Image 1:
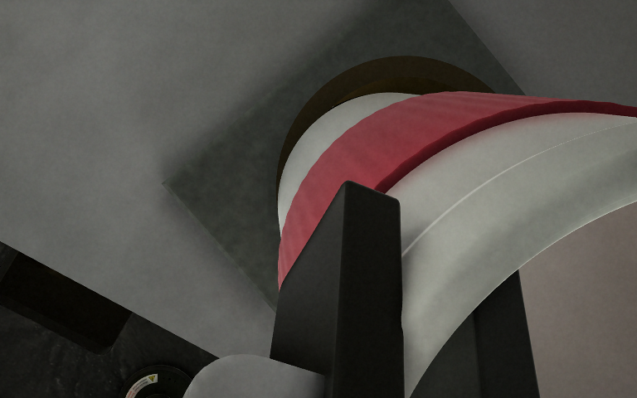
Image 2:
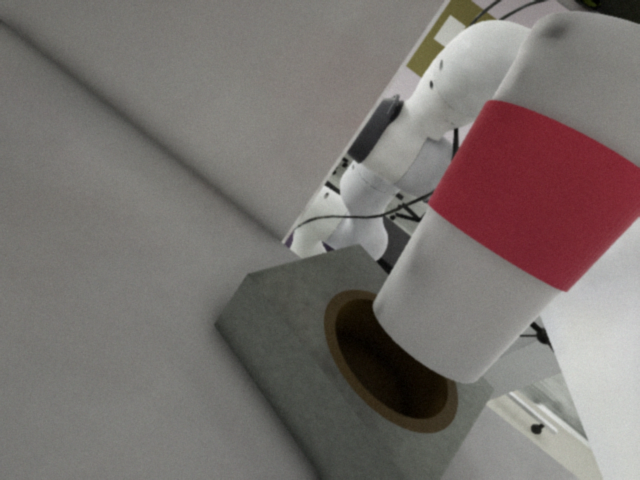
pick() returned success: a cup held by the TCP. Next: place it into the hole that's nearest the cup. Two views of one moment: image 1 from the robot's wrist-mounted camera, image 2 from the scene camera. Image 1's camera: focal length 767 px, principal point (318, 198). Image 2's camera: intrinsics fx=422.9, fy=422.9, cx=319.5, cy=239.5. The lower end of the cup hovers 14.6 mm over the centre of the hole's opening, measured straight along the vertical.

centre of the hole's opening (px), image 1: (410, 189)
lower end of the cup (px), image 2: (424, 337)
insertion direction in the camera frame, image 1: [-0.16, 0.02, 0.99]
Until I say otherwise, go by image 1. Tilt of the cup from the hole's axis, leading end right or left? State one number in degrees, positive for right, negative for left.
1
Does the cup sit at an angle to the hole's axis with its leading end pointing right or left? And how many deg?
1° right
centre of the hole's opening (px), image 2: (392, 352)
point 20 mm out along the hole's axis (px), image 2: (415, 331)
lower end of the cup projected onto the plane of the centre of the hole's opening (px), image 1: (374, 202)
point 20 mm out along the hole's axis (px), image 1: (428, 187)
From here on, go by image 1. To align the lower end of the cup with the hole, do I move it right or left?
right
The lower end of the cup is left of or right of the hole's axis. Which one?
left
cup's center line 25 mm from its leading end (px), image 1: (406, 221)
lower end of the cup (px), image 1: (385, 201)
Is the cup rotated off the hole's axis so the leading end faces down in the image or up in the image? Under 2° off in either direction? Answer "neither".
up
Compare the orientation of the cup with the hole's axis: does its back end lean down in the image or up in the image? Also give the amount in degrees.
14° down
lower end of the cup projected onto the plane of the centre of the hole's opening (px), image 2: (407, 352)
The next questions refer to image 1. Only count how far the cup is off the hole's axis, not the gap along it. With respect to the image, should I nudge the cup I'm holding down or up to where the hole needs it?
up
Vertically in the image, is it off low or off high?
Low
